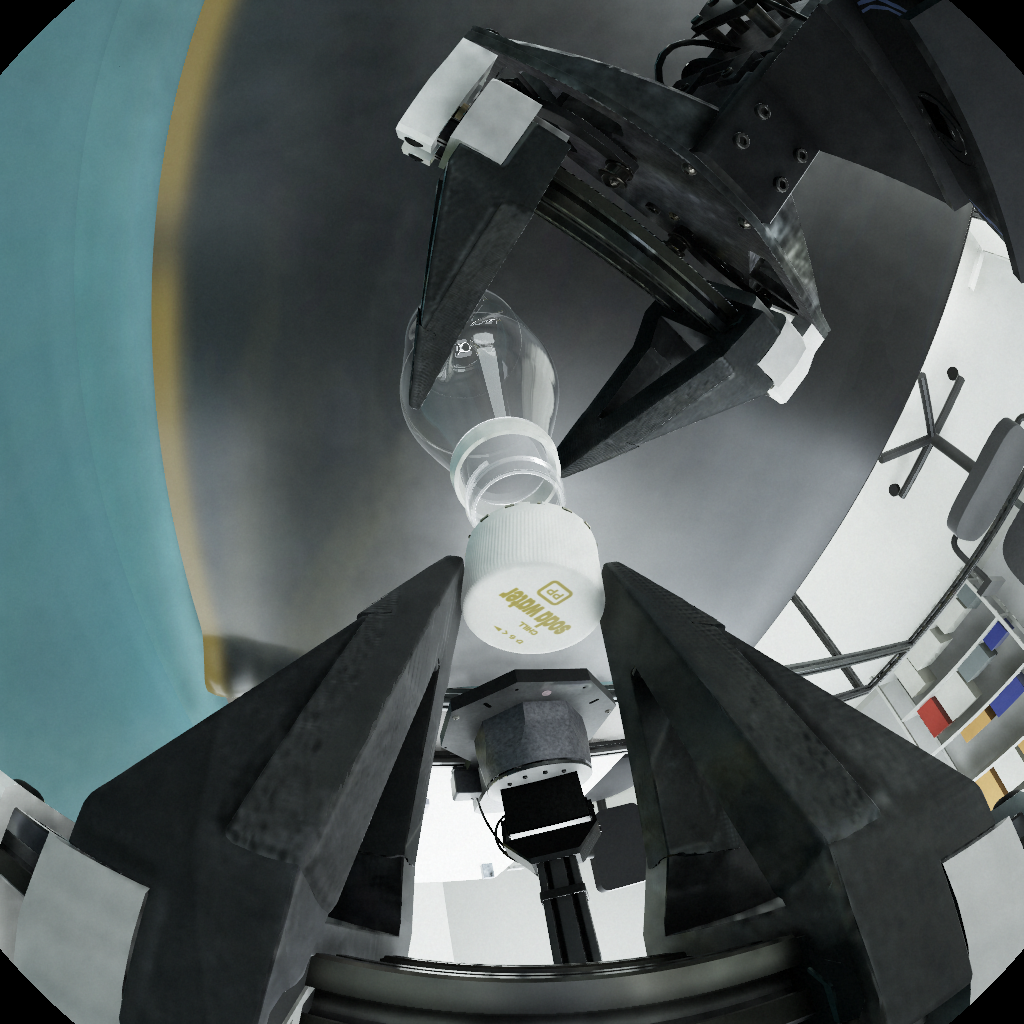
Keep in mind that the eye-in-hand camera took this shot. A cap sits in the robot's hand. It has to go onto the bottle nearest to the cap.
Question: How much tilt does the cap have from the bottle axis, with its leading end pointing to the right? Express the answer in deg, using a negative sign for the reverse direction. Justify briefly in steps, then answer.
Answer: Leading end at (531, 554)
10 mm back along its center line: (532, 585)
If it were straight, that would be at (541, 584)
The difference has a component of 8.6 px to the left
At about 4.65 px/mm, that's 8.6 / 4.65 = 1.8 mm
Its rear end leans asin(1.8 / 10) = 10° that way, so its leading end points to the right
Answer: +10
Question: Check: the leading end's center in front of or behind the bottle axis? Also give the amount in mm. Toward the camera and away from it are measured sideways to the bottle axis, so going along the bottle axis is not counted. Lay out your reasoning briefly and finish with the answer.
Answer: Leading end at (531, 554), bottle at (518, 511)
Gap along the axis ≈ 14.1 mm
Pushed straight on, it lands at (520, 518)
Its miss has a component of 7.5 px away from the viewer
Scale that way ≈ 3.14 px/mm
Offset = 7.5 / 3.14 = 2.4 mm
Answer: behind, 2.4 mm
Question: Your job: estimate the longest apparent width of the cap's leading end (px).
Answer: 131 px
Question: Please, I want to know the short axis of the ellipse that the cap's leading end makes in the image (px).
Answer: 98 px
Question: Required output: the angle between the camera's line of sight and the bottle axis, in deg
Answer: 37 degrees
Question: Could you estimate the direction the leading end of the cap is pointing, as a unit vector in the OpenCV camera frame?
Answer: [0.01, -0.60, 0.80]
